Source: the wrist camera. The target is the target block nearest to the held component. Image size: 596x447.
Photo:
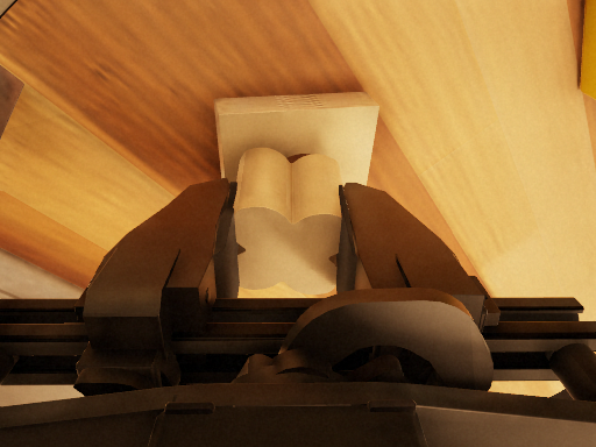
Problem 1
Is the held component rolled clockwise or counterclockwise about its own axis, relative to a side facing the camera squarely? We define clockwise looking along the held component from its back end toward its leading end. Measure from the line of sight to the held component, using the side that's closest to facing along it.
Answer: clockwise
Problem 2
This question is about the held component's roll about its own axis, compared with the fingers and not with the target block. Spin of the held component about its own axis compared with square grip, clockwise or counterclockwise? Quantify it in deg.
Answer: 7° clockwise
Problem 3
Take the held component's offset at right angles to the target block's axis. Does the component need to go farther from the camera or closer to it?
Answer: Farther from the camera, by 2.7 mm.
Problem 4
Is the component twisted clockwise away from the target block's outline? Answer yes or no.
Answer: Yes
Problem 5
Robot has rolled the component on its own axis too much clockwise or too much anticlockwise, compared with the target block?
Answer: clockwise
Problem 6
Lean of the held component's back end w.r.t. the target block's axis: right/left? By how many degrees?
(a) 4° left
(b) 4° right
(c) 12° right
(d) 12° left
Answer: d
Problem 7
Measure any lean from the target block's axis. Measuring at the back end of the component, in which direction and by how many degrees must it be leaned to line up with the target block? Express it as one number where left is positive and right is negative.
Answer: -12°
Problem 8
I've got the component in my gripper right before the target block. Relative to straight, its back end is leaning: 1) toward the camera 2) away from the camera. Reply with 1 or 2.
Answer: 1
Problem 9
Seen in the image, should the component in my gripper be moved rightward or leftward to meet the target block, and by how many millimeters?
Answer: Rightward, 4.7 mm
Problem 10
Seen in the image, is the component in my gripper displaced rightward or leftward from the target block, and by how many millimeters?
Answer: Leftward, 4.7 mm
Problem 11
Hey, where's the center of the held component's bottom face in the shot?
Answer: (286, 190)
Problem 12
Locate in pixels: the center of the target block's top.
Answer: (300, 179)
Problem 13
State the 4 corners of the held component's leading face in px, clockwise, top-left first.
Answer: (240, 144), (344, 156), (326, 230), (234, 221)
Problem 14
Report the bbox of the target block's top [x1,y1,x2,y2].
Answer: [218, 100, 381, 248]
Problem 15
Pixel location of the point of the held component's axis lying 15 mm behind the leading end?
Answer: (287, 224)
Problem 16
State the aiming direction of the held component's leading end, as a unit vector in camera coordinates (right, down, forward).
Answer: [-0.03, -0.61, 0.79]
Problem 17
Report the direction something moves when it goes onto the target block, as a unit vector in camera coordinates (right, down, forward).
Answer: [-0.27, -0.63, 0.73]
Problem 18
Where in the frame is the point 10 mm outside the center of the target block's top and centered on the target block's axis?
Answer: (310, 200)
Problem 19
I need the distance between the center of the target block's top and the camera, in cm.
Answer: 12.6 cm
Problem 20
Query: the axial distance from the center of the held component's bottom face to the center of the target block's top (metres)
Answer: 0.0053
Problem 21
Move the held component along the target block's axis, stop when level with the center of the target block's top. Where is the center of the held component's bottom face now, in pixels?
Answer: (282, 179)
